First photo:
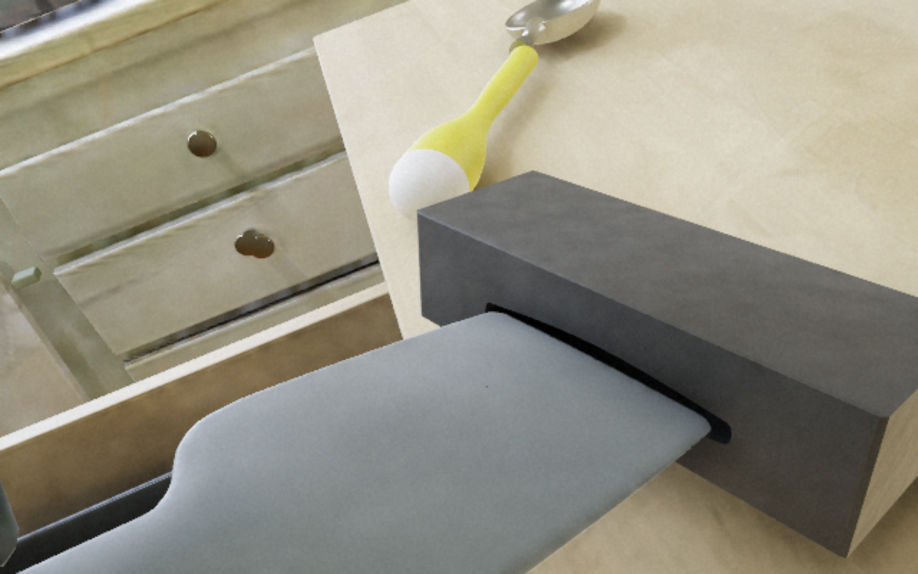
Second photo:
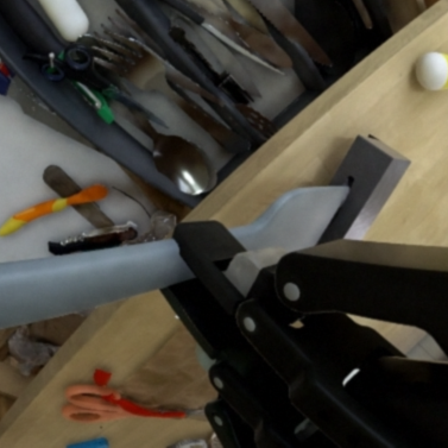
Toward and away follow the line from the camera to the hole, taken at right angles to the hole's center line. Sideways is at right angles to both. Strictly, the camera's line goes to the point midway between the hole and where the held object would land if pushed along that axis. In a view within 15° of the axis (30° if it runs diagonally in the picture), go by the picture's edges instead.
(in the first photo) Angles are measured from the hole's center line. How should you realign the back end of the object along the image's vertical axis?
Tilt it down

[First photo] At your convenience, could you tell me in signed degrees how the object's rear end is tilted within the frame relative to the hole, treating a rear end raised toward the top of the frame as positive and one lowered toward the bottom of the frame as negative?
+2°

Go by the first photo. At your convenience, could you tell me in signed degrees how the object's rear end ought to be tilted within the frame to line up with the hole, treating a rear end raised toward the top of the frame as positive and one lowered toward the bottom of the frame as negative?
-2°

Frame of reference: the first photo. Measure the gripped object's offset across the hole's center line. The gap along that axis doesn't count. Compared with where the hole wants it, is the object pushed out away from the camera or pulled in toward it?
Pulled in

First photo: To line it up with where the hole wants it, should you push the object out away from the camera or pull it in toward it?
Push out

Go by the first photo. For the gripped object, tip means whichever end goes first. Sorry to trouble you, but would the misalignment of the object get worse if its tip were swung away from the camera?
Yes

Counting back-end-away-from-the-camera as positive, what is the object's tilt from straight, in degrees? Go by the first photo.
-2 degrees
